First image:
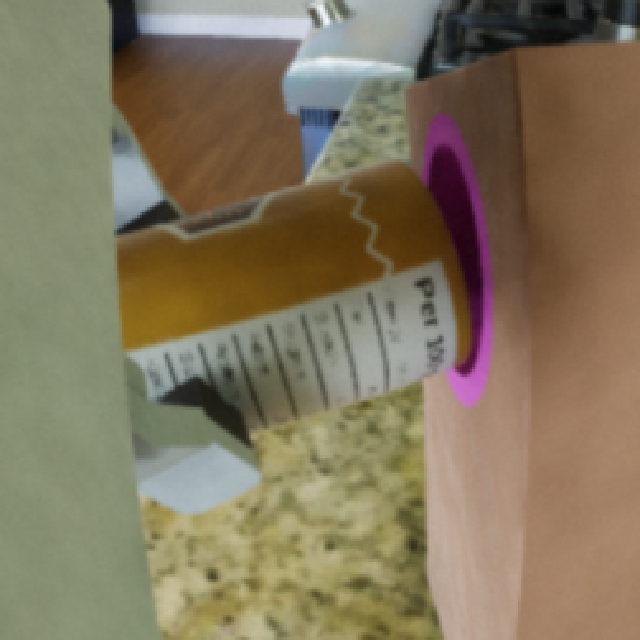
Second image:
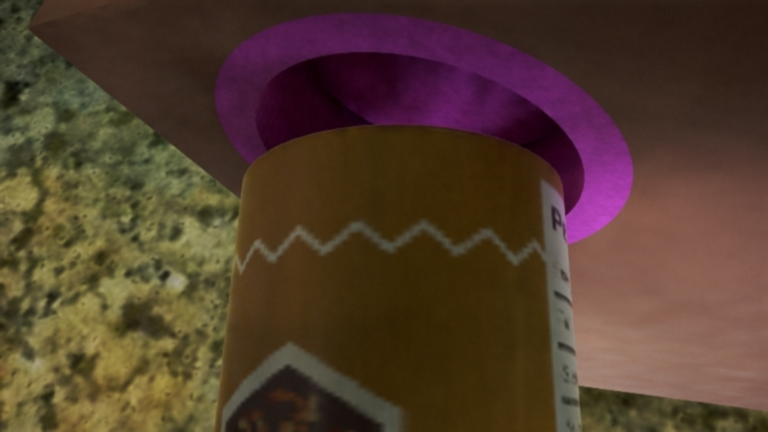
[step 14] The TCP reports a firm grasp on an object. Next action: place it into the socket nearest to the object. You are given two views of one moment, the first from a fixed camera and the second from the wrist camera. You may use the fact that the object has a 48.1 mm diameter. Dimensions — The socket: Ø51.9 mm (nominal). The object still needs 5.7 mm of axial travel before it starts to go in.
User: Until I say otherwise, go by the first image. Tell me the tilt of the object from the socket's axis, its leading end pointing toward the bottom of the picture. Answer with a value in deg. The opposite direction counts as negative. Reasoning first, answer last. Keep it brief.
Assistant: Leading end at (424, 262)
50 mm back along its center line: (202, 330)
If it were straight, that would be at (196, 280)
The difference has a component of 49.7 px toward the bottom of the picture
At about 4.6 px/mm, that's 49.7 / 4.6 = 10.8 mm
Its tail end leans asin(10.8 / 50) = 12° that way, so its leading end points toward the top of the picture
=> -12
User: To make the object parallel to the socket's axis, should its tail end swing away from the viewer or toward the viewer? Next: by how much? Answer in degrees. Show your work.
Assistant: If it were straight, the object would be seen about 80° from end-on
It's seen about 74° from end-on
Its tail end leans 80 - 74 = 6° toward the viewer, so its leading end points away from the viewer
=> away, 6 deg
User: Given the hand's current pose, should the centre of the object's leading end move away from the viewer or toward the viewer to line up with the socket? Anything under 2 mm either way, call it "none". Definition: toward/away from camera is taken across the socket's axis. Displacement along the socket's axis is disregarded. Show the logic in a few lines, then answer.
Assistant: The first image: leading end at (424, 262), socket at (450, 260)
The second image: leading end at (401, 197), socket at (413, 166)
Let g be the gap along the axis, d the offset away from the first image's camera, and s the offset downward in the first image
s ≈ -0.2 mm
In the first image it looks 5.7 mm out along the axis: 0.98 g + 0.21 d = 5.7
In the second image it looks -0.5 mm across the axis (right is positive): -0.69 d + 0.72 s = -0.5
Solving: g = 5.7 mm, d = 0.5 mm
=> none
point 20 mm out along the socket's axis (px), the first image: (360, 269)
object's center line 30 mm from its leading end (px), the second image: (397, 398)
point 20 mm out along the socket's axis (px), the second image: (381, 282)
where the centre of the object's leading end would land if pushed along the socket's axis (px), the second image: (409, 166)
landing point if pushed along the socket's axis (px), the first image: (450, 259)
